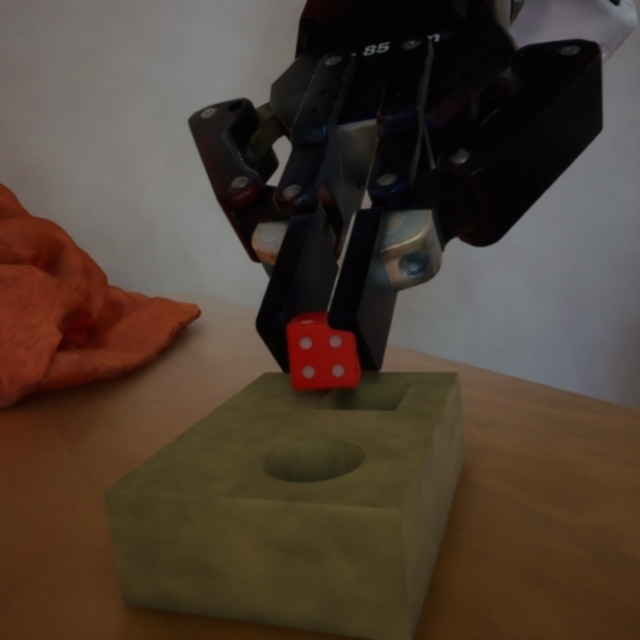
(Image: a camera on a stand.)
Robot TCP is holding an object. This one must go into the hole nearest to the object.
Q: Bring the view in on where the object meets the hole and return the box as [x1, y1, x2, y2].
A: [110, 230, 410, 530]
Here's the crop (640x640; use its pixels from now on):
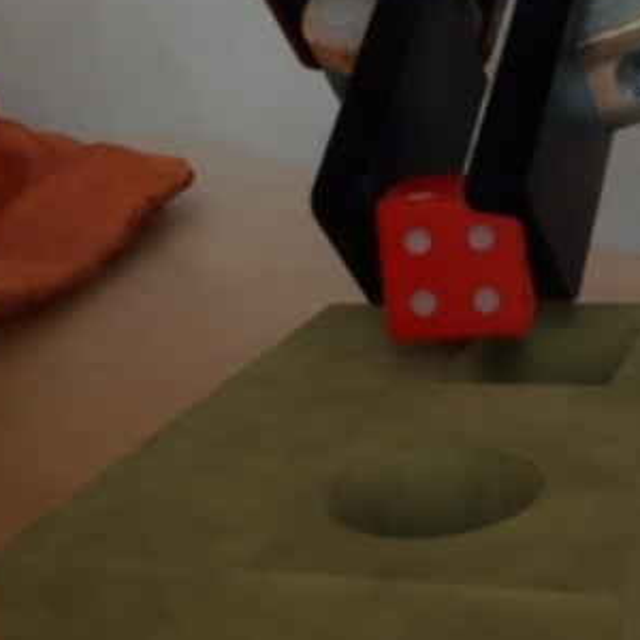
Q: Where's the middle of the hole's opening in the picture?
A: [541, 354]
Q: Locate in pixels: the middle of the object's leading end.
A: [466, 319]
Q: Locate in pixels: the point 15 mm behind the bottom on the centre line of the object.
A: [455, 190]
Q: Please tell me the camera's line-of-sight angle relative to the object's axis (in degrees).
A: 74°
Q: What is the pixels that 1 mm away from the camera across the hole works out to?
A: 2.9
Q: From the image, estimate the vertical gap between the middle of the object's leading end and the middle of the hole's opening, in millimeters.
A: 3.1 mm
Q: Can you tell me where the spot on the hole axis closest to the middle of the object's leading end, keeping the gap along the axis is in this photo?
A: [539, 327]
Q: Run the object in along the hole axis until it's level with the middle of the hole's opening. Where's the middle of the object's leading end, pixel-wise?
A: [469, 346]
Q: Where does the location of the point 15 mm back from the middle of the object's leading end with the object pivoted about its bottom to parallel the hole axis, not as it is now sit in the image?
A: [453, 190]
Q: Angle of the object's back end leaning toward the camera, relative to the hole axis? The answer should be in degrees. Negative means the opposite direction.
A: -1
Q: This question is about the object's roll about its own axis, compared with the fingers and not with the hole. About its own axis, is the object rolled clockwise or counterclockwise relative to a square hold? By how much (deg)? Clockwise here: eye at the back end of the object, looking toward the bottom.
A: Counterclockwise, 15°
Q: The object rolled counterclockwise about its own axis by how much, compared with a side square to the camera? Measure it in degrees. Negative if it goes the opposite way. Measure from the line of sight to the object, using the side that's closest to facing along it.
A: -8
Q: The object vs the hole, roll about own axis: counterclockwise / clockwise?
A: Counterclockwise
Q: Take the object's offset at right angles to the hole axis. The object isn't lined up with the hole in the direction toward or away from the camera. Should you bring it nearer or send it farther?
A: Nearer
